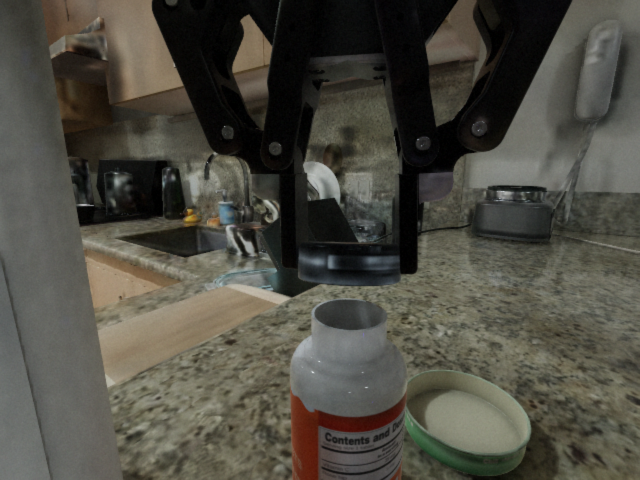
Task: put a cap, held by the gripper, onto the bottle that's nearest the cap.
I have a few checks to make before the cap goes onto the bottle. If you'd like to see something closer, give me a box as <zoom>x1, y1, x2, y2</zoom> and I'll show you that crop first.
<zoom>260, 240, 420, 400</zoom>
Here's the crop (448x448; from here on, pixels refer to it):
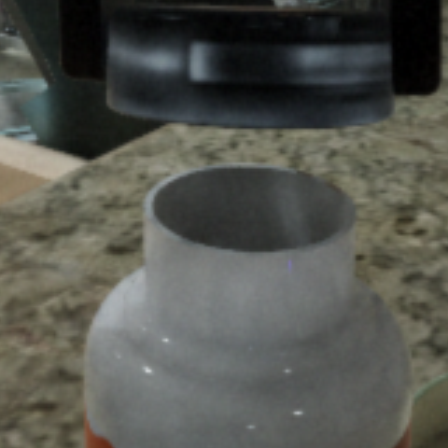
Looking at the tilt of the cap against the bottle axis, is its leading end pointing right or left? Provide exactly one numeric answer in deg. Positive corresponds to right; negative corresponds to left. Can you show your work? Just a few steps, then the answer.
Leading end at [248, 108]
10 mm back along its center line: [250, 38]
If it were straight, that would be at [249, 40]
The difference has a component of 0.4 px right
At about 7.13 px/mm, that's 0.4 / 7.13 = 0.1 mm
Its upper end leans asin(0.1 / 10) = 1° that way, so its leading end points left
So: -1
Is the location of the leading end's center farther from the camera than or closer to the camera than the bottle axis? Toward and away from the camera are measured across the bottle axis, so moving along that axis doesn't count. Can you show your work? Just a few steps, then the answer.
Leading end at [248, 108], bottle at [249, 204]
Gap along the axis ≈ 16.4 mm
Pushed straight on, it lands at [246, 215]
Its miss has a component of 10.7 px closer to the camera
Scale that way ≈ 2.98 px/mm
Offset = 10.7 / 2.98 = 3.6 mm
So: closer
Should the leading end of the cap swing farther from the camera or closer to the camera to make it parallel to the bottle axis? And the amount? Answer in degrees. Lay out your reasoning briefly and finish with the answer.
Leading end at [248, 108]
10 mm back along its center line: [250, 38]
If it were straight, that would be at [249, 40]
The difference has a component of 3.8 px farther from the camera
At about 1.83 px/mm, that's 3.8 / 1.83 = 2.1 mm
Its upper end leans asin(2.1 / 10) = 12° that way, so its leading end points closer to the camera
So: 12° farther
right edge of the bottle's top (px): [357, 209]
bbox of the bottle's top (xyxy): [144, 163, 357, 256]
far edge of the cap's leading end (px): [248, 93]
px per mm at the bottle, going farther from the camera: 2.9
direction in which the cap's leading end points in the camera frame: [-0.02, 1.00, 0.01]
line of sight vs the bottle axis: 65°
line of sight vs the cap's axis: 83°
